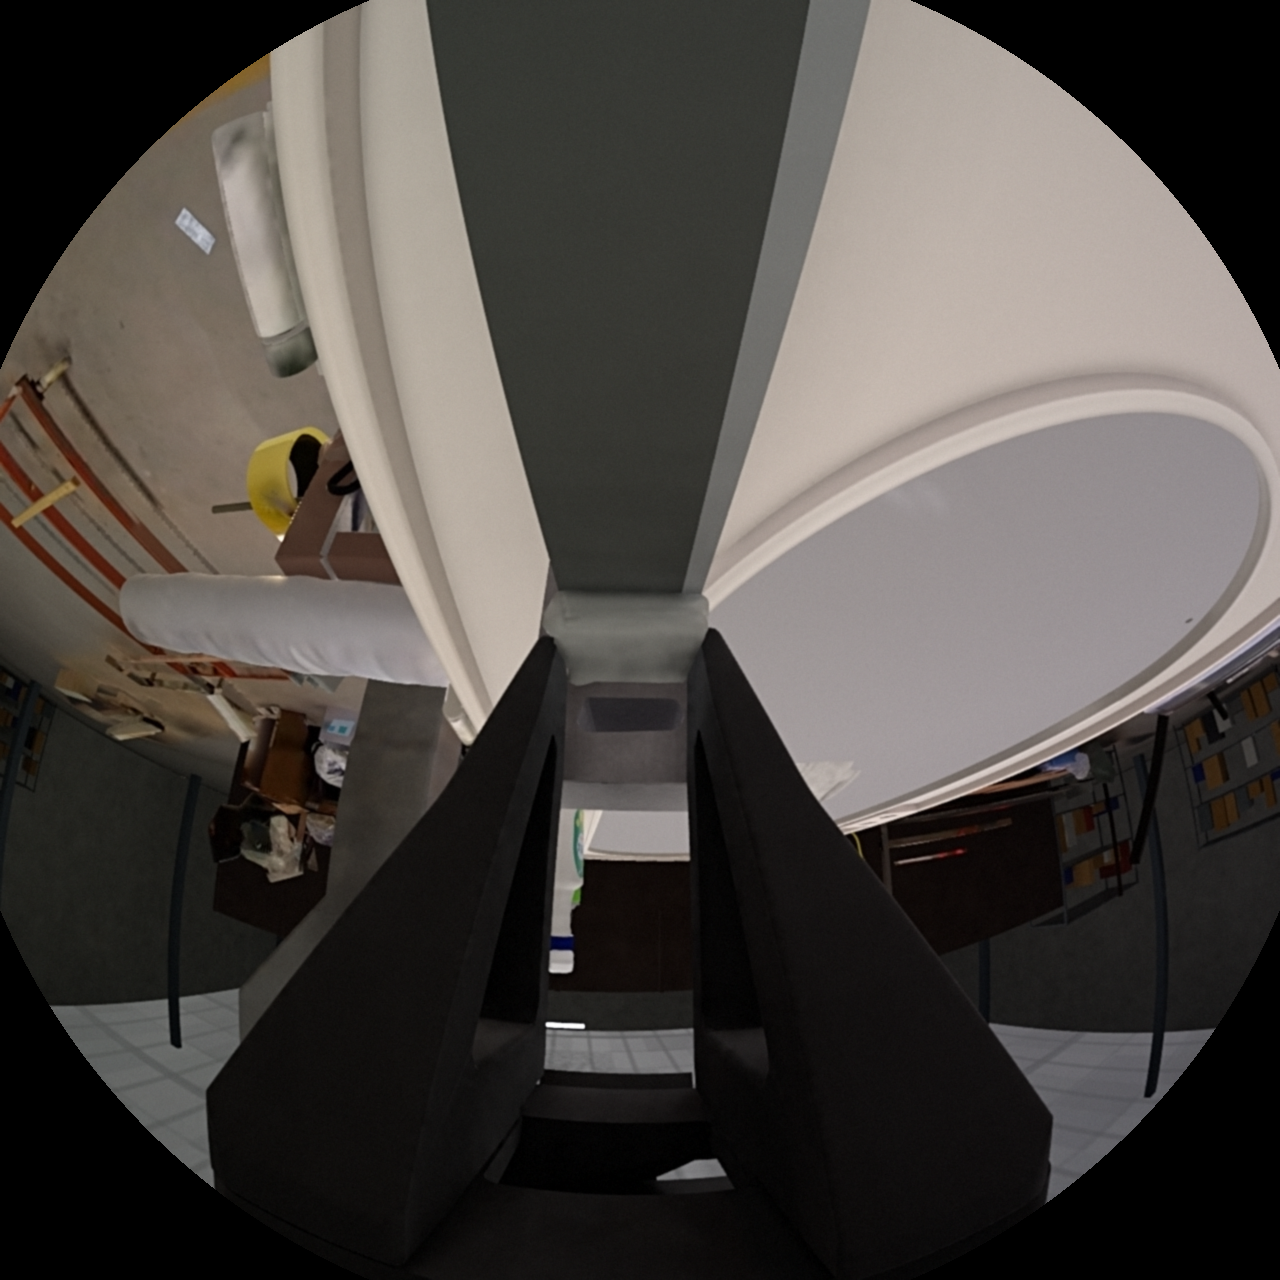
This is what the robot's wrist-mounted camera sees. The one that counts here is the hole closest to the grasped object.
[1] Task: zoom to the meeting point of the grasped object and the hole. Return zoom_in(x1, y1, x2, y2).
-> zoom_in(440, 200, 1070, 830)
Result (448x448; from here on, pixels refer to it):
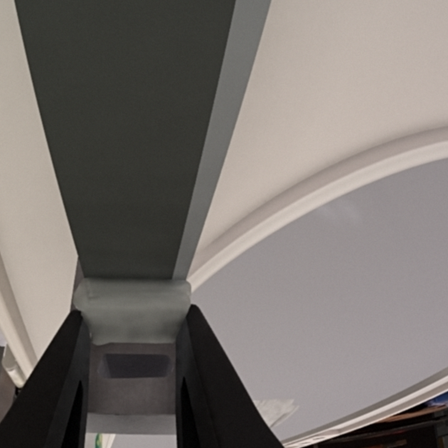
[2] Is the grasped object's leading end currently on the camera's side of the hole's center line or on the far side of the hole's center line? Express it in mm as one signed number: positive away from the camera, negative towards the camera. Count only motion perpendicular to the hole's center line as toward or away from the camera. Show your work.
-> Leading end at [134, 334], hole at [135, 366]
Gap along the axis ≈ 23.7 mm
Pushed straight in, it lands at [135, 367]
Its miss has a component of 0.8 px towards the camera
Scale that way ≈ 2.93 px/mm
Offset = 0.8 / 2.93 = 0.3 mm
Final answer: -0.3
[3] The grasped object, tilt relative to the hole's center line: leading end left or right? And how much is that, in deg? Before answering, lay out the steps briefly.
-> Leading end at [134, 334]
50 mm back along its center line: [137, 218]
If it were straight, that would be at [130, 171]
The difference has a component of 5.4 px right
At about 7.83 px/mm, that's 5.4 / 7.83 = 0.7 mm
Its tail end leans asin(0.7 / 50) = 1° that way, so its leading end points left
Final answer: Left, 1 degree
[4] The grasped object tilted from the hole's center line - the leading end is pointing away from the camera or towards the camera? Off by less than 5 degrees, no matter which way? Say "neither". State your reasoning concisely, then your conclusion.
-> If it were straight, the grasped object would be seen about 26° from end-on
It's seen about 16° from end-on
Its tail end leans 26 - 16 = 10° towards the camera, so its leading end points away from the camera
Final answer: Away
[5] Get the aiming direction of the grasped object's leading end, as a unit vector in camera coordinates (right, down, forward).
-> [-0.03, 0.34, 0.94]
